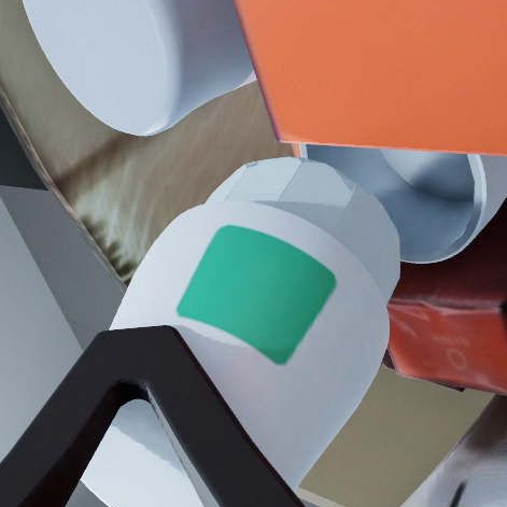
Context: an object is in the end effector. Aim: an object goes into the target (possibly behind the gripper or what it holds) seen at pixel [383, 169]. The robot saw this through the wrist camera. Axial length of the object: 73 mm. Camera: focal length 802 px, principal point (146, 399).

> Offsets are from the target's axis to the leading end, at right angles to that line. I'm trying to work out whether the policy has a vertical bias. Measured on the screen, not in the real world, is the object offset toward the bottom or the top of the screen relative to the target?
Bottom
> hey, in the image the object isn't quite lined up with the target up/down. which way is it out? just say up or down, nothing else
down
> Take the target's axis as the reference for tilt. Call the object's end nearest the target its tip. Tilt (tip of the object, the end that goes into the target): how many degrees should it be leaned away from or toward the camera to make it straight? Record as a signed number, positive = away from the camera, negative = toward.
-12°
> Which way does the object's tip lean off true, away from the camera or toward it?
Away
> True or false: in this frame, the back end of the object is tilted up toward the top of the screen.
False
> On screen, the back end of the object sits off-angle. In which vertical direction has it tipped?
Down
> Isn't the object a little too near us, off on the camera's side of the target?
No
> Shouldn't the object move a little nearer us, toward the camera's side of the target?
Yes
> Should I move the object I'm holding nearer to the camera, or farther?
I should move it nearer.
